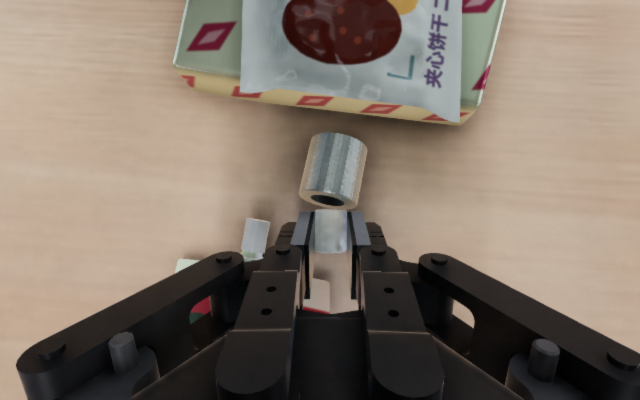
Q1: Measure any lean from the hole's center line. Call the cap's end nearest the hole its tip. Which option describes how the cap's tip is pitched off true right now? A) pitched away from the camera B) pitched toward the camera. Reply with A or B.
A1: B
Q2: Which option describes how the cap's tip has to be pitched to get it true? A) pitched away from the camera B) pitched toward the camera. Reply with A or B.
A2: A
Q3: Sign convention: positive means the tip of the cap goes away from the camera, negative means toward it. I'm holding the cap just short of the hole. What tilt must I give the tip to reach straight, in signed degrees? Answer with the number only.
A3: 15
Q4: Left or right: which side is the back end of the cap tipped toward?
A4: Right
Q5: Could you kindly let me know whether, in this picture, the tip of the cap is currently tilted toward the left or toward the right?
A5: The tip is tilted toward the left.
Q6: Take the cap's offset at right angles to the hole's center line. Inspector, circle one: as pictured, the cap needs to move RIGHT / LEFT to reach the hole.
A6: Left
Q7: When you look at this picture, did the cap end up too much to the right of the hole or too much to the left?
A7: right
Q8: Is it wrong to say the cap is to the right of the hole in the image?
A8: No
